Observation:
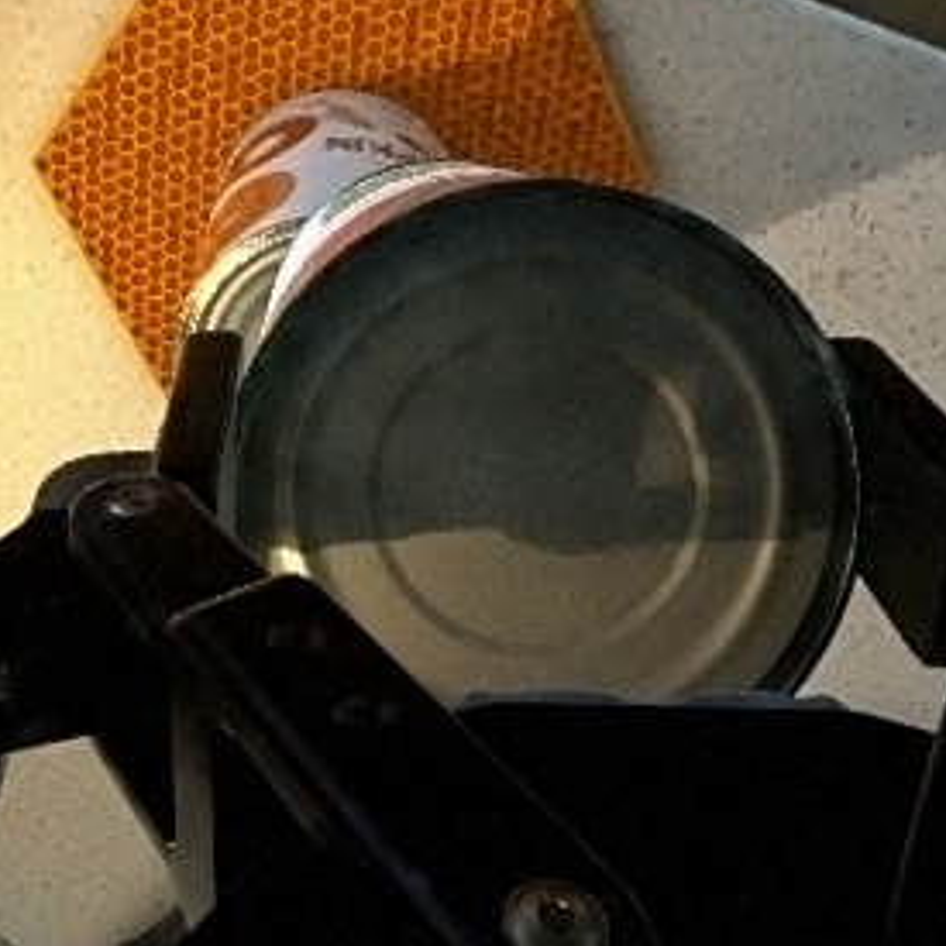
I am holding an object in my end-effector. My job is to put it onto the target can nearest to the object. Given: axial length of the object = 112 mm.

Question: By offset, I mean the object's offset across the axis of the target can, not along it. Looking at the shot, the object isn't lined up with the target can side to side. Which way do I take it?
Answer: Left
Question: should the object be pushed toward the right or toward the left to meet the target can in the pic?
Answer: toward the left
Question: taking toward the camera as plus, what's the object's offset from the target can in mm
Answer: +12.8 mm
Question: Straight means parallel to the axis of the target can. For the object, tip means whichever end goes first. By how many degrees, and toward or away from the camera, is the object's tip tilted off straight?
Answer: 16 degrees, away from the camera.
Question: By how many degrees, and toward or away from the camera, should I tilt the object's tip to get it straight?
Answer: 16 degrees, toward the camera.
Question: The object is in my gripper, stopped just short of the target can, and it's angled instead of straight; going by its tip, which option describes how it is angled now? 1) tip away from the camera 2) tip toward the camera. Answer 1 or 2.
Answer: 1
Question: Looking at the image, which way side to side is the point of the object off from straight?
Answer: Left
